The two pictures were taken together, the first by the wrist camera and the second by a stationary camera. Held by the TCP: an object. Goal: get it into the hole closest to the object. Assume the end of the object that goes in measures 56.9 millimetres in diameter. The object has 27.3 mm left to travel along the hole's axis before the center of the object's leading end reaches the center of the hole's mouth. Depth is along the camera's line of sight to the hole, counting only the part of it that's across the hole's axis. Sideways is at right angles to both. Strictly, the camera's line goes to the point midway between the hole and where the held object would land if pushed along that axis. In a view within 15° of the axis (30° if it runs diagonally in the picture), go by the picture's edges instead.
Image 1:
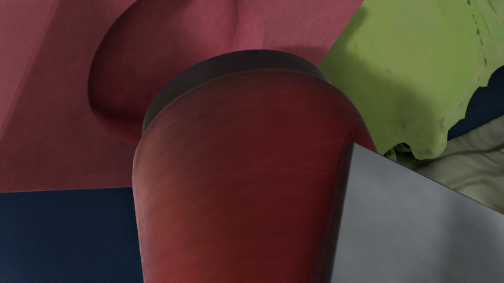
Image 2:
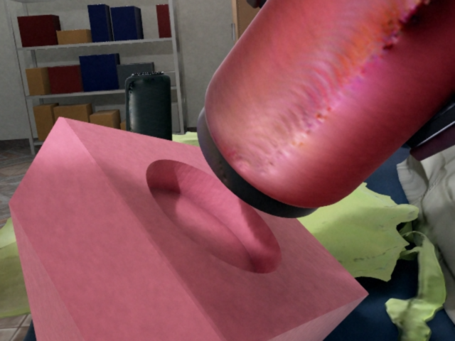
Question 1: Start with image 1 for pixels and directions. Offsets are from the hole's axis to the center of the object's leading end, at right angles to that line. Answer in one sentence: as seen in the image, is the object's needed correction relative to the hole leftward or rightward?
Its needed correction is leftward.
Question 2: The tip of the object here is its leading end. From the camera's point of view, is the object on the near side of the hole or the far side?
The far side.
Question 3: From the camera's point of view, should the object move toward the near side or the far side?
Toward the near side.
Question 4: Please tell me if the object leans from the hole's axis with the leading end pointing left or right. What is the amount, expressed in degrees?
20 degrees right
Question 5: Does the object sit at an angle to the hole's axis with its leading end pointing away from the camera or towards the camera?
Away
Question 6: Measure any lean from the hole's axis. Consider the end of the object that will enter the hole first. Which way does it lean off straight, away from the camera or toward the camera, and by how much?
Away from the camera, 13°
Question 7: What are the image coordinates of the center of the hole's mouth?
(184, 69)
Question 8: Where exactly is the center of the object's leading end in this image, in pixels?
(241, 127)
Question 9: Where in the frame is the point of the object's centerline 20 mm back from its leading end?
(258, 189)
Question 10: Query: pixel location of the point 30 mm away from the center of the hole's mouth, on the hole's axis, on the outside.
(244, 134)
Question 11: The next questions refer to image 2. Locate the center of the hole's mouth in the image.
(216, 211)
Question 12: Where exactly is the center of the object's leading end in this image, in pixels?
(264, 152)
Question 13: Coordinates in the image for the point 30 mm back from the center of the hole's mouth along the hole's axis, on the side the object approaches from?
(267, 146)
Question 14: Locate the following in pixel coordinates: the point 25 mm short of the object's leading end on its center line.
(308, 103)
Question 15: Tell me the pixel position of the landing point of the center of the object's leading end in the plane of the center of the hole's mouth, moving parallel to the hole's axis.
(218, 211)
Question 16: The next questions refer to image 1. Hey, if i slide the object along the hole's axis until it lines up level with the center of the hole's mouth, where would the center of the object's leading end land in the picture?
(188, 69)
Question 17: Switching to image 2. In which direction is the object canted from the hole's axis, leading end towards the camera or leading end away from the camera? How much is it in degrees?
24 degrees away
